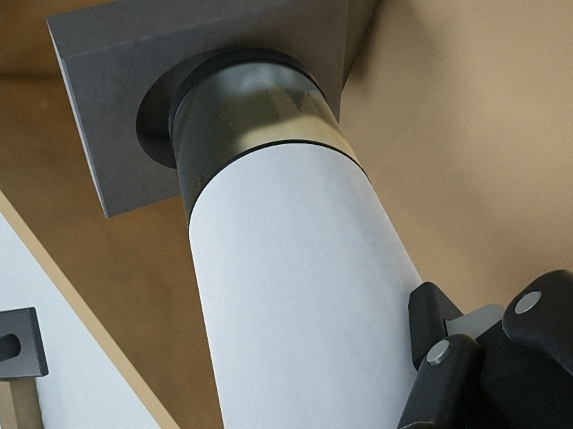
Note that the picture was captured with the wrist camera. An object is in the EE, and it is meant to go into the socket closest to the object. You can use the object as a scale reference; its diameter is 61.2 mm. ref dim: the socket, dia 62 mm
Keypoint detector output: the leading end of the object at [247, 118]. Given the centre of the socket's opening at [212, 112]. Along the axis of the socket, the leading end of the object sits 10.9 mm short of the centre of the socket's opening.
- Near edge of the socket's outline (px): [181, 61]
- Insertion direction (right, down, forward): [-0.40, -0.67, 0.62]
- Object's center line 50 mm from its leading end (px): [272, 190]
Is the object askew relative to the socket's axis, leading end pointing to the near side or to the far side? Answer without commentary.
Far side
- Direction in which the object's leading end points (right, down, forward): [-0.21, -0.53, 0.82]
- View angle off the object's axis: 31°
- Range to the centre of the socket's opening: 29.0 cm
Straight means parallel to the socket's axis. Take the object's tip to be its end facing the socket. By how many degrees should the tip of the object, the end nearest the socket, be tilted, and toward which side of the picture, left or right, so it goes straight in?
6° to the left
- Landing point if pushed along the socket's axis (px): [237, 101]
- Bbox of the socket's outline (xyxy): [136, 48, 283, 169]
